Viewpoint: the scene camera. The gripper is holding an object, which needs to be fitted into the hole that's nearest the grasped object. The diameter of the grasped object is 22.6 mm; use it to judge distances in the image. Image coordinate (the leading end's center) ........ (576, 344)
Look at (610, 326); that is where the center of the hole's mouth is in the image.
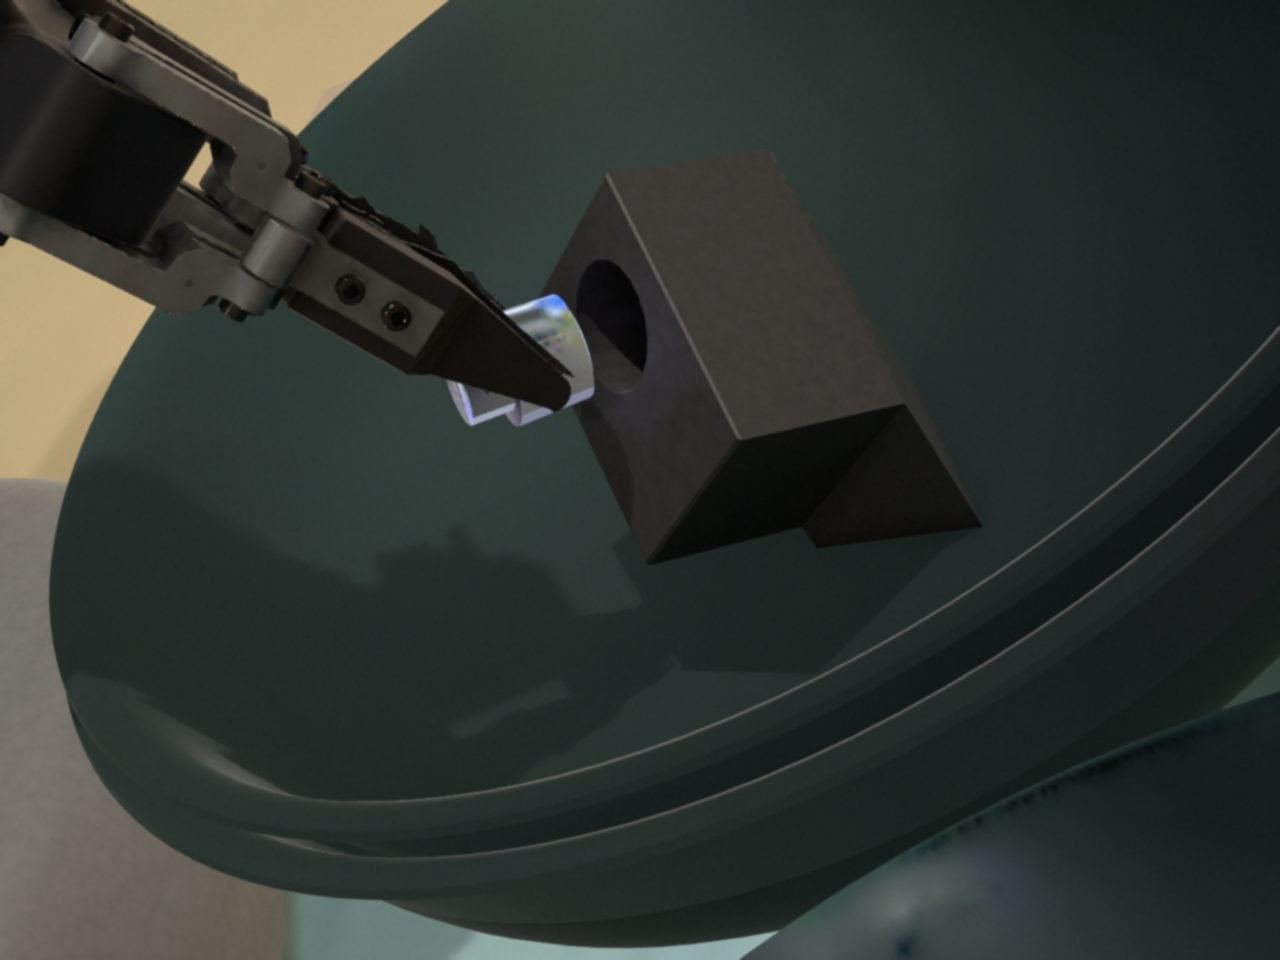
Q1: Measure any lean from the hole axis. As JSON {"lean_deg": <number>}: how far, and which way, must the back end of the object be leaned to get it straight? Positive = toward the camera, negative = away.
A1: {"lean_deg": 15}
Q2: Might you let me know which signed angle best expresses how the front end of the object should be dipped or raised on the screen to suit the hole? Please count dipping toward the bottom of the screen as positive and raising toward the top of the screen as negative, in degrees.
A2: +9°
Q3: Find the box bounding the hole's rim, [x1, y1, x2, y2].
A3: [576, 259, 647, 393]
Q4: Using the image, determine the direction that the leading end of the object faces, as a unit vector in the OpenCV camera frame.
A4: [0.90, -0.35, 0.25]
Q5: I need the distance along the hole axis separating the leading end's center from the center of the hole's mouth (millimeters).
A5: 9 mm
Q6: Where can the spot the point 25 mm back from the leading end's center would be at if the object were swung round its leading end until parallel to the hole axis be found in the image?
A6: (466, 365)
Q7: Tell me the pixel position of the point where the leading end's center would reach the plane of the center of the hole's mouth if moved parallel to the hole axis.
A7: (612, 337)
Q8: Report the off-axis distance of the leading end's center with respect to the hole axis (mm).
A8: 2 mm
